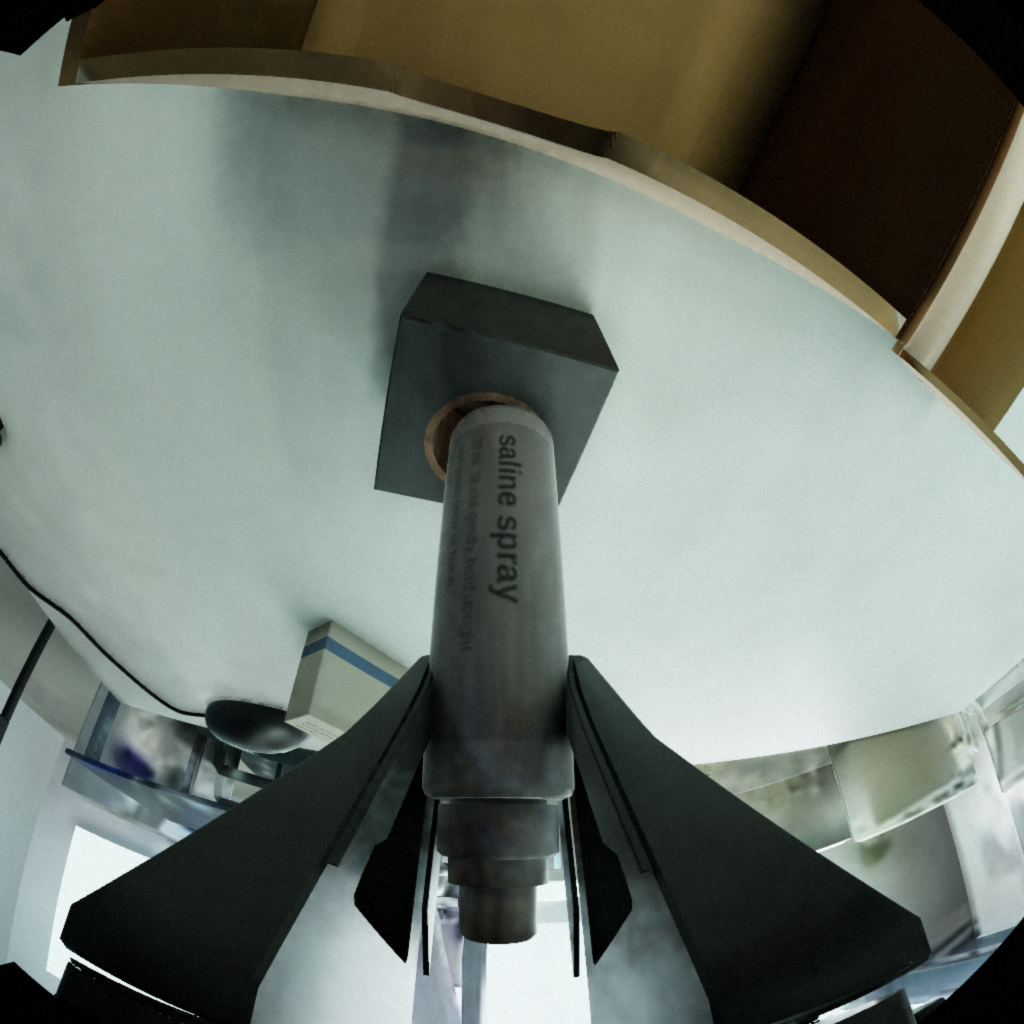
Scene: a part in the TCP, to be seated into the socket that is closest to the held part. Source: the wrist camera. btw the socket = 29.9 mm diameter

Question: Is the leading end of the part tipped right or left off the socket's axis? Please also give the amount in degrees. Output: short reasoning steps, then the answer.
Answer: Leading end at (501, 439)
50 mm back along its center line: (499, 609)
If it were straight, that would be at (499, 583)
The difference has a component of 1.7 px right
At about 4.98 px/mm, that's 1.7 / 4.98 = 0.3 mm
Its rear end leans asin(0.3 / 50) = 0° that way
Answer: 0°
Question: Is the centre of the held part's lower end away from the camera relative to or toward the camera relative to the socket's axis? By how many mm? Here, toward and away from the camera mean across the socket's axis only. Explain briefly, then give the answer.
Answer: Leading end at (501, 439), socket at (486, 447)
Gap along the axis ≈ 2.2 mm
Pushed straight in, it lands at (501, 434)
Its miss has a component of 13.4 px toward the camera
Scale that way ≈ 3.02 px/mm
Offset = 13.4 / 3.02 = 4.4 mm
Answer: toward, 4.4 mm
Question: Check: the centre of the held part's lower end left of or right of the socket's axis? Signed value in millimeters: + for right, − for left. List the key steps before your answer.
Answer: Leading end at (501, 439), socket at (486, 447)
Gap along the axis ≈ 2.2 mm
Pushed straight in, it lands at (501, 434)
Its miss has a component of 15.0 px right
Scale that way ≈ 3.63 px/mm
Offset = 15.0 / 3.63 = 4.1 mm
Answer: 4.1
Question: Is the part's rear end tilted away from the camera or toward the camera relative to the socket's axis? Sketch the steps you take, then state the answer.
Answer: If it were straight, the part would be seen about 33° from end-on
It's seen about 45° from end-on
Its rear end leans 45 - 33 = 12° away from the camera, so its leading end points toward the camera
Answer: away
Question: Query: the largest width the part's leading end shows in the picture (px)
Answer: 99 px
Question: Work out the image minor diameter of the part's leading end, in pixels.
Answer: 70 px
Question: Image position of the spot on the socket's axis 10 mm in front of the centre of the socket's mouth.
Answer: (484, 469)
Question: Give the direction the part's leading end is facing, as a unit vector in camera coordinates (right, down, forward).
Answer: [0.00, -0.80, 0.60]
